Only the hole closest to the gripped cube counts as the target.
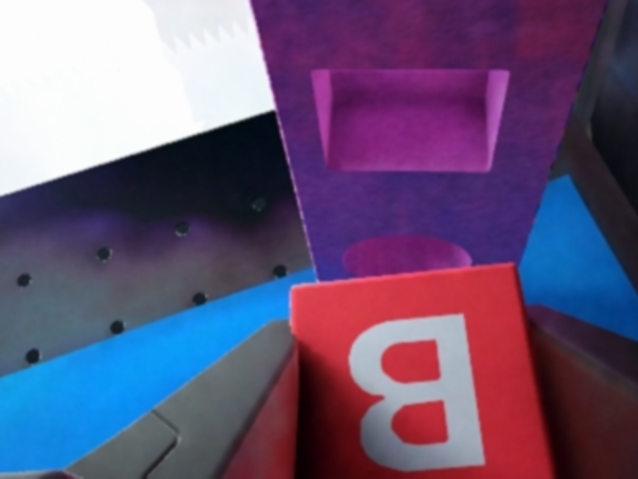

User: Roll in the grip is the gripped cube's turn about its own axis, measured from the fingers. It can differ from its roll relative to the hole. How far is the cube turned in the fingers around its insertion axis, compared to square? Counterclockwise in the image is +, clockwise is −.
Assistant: 6°

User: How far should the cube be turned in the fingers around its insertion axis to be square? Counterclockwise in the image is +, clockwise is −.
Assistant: -6°

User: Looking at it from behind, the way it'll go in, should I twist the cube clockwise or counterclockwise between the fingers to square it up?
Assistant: clockwise

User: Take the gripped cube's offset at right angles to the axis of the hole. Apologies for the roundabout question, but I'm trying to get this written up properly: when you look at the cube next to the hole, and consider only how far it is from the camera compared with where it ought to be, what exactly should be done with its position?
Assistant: Move it farther from the camera

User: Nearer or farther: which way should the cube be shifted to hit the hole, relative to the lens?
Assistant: Farther

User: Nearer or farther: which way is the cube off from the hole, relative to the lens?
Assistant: Nearer

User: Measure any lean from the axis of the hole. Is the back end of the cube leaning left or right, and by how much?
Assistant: Right, 6°

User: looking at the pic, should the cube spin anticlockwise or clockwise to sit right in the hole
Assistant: clockwise
